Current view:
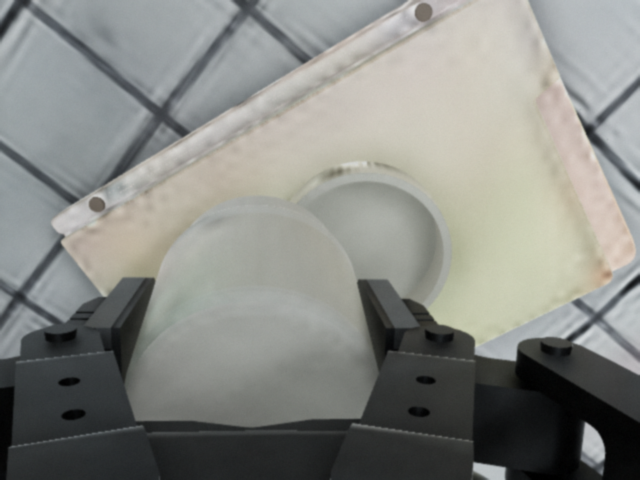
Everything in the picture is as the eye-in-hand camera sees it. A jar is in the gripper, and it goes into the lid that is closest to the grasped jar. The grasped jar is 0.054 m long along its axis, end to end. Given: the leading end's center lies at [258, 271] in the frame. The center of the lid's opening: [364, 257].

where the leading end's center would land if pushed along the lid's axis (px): [260, 260]
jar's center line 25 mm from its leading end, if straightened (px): [249, 316]

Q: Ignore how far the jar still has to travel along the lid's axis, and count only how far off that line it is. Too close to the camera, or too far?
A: Too far.
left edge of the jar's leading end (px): [175, 272]
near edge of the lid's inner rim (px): [367, 180]
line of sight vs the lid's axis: 23 degrees
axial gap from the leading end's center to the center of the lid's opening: 7.5 mm
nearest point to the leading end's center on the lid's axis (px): [366, 269]
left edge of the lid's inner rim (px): [284, 256]
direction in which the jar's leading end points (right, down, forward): [-0.07, -0.43, 0.90]

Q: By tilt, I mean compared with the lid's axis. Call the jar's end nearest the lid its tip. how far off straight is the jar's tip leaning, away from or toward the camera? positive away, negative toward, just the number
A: -5°

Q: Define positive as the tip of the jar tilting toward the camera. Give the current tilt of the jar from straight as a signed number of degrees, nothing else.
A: 5
